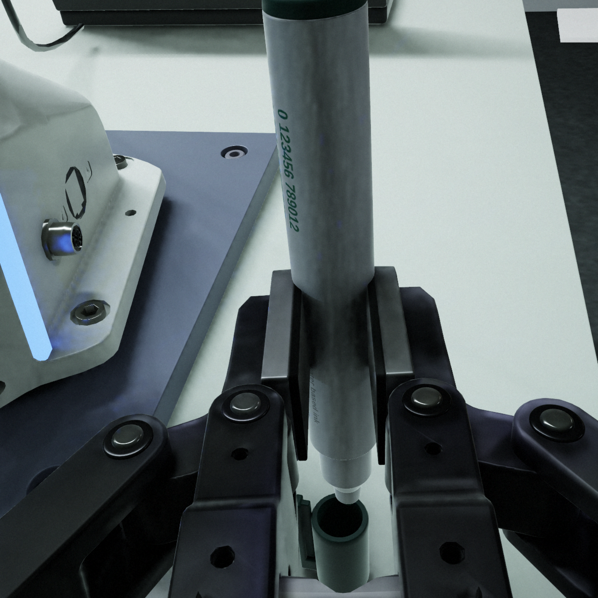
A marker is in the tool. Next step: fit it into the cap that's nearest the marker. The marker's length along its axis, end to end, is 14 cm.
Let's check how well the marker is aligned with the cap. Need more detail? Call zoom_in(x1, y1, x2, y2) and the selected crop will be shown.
zoom_in(250, 408, 440, 598)
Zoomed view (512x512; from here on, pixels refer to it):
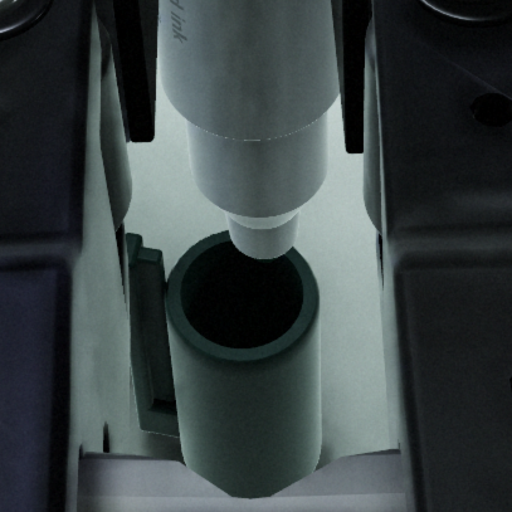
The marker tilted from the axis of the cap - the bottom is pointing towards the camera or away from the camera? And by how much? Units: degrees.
towards, 1 degree
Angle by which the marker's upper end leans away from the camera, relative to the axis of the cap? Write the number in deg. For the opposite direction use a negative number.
1
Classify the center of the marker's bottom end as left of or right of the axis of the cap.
right
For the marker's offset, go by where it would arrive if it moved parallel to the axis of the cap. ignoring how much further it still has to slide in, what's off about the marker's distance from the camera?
it's too close
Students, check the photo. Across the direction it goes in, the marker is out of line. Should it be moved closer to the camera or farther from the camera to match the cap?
Farther
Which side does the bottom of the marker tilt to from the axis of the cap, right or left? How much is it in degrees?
0 degrees
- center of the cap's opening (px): [241, 293]
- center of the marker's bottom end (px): [265, 254]
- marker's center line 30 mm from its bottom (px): [253, 65]
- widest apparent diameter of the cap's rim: 124 px
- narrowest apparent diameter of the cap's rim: 108 px
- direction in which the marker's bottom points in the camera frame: [0.08, 0.78, 0.63]
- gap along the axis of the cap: 17.5 mm
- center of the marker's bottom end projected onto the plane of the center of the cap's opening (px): [271, 345]
